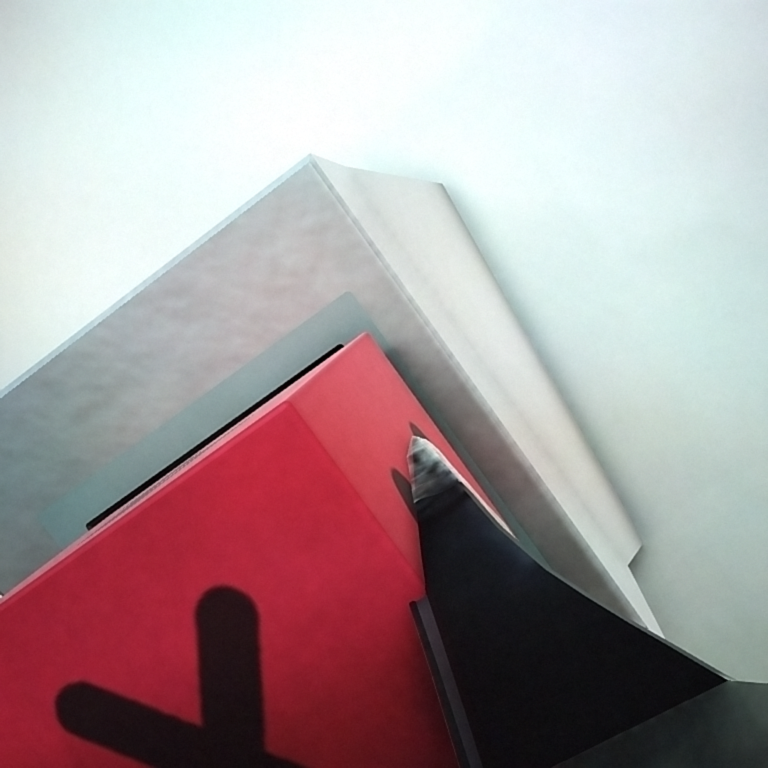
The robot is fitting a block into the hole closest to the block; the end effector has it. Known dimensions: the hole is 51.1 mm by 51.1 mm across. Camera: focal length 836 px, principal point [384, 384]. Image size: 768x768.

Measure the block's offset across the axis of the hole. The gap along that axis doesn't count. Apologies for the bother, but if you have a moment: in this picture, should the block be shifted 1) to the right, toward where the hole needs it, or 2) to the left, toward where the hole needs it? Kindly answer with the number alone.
2
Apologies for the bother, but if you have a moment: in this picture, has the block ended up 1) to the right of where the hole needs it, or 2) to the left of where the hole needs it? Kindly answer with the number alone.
1
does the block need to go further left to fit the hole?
yes
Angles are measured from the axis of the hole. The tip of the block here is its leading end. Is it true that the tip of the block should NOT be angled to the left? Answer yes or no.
no
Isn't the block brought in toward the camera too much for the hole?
Yes
